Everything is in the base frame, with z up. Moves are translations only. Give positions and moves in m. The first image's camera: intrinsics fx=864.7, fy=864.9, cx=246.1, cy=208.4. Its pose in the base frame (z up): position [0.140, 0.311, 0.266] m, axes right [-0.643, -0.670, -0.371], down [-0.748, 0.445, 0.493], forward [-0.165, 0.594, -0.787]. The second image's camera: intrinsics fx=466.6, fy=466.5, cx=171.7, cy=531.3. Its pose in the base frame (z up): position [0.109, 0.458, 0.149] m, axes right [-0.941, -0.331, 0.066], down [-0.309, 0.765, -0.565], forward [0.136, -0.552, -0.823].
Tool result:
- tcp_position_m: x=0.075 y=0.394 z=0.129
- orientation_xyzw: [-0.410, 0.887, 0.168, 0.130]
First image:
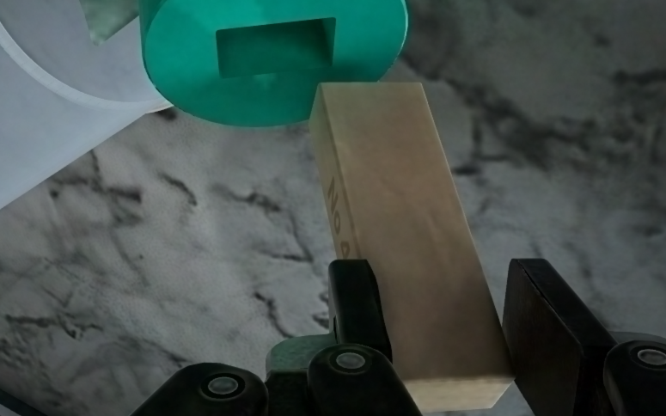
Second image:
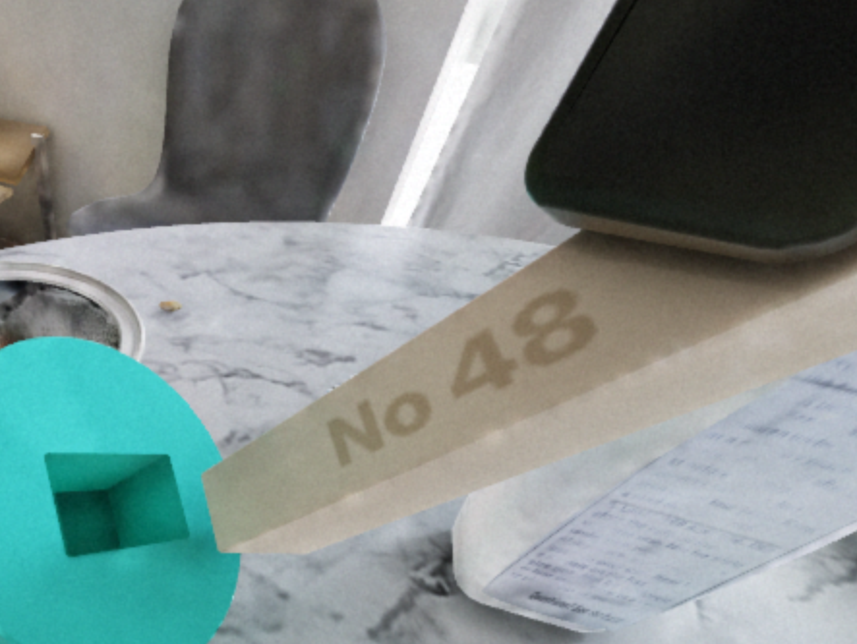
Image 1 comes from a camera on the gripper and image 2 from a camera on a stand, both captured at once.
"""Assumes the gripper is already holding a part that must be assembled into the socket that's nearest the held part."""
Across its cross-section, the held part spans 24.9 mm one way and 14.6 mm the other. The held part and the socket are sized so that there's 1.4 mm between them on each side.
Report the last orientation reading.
[-0.410, 0.887, 0.168, 0.130]
